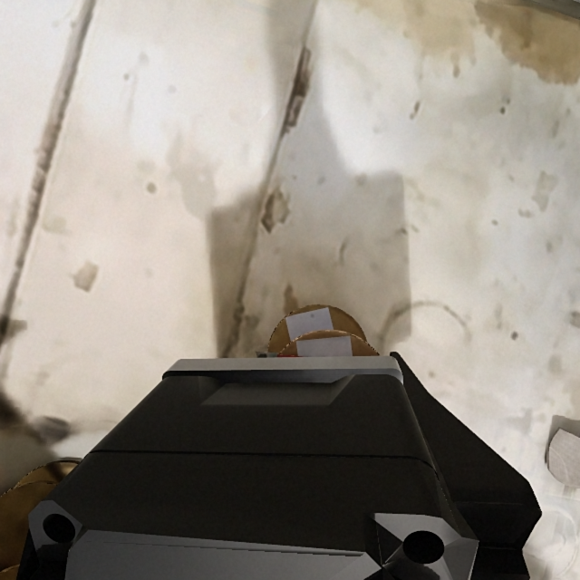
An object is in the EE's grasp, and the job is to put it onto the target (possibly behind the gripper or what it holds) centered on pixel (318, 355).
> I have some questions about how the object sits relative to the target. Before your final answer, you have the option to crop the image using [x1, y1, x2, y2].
[210, 280, 430, 500]
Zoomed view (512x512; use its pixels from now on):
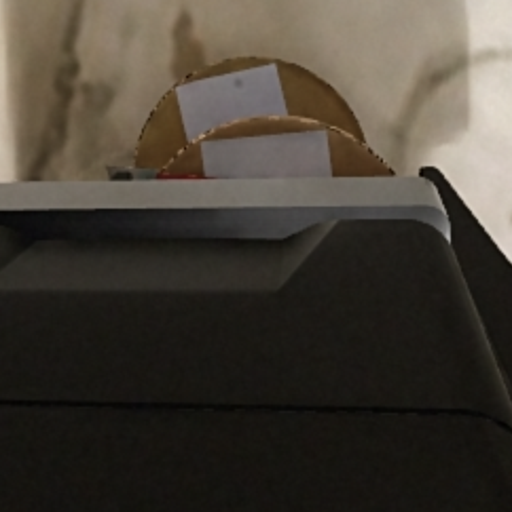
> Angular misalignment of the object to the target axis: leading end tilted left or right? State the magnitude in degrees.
right, 12.8°
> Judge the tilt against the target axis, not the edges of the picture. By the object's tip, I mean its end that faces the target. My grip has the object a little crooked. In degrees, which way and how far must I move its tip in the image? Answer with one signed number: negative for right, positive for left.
12.8°
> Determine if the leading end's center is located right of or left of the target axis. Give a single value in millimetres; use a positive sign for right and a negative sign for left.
-0.7
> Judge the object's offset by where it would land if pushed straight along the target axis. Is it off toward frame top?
No
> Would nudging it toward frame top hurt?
No
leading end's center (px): [277, 255]
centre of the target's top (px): [253, 176]
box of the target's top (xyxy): [133, 55, 371, 297]
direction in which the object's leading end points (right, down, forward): [0.13, -0.12, 0.98]
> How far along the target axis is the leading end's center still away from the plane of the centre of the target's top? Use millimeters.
Hard to tell when looking along the axis: about 16 to 38 mm. A side view would settle it.
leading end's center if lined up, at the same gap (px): [281, 204]
